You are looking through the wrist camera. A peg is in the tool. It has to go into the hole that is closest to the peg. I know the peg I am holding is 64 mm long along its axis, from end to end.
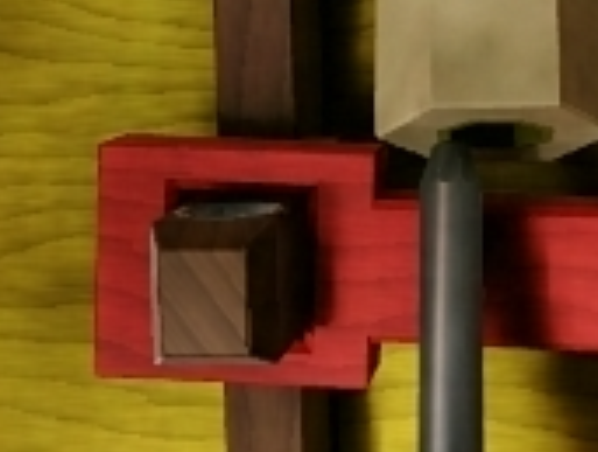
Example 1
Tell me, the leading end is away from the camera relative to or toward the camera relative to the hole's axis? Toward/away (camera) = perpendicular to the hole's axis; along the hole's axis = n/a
Toward
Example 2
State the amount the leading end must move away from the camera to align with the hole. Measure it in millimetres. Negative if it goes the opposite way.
2.5
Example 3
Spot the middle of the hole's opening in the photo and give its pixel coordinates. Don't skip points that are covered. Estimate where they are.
(495,135)
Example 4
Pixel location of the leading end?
(450,145)
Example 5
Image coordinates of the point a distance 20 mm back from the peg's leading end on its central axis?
(451,322)
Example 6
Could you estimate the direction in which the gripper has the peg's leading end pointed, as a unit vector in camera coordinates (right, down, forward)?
[-0.02, -0.94, 0.34]
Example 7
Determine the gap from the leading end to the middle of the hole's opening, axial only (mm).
1.7
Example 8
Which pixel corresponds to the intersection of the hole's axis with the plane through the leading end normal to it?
(496,150)
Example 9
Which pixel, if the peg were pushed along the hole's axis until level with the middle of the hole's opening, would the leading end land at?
(450,130)
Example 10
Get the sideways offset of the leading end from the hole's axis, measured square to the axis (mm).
5.8
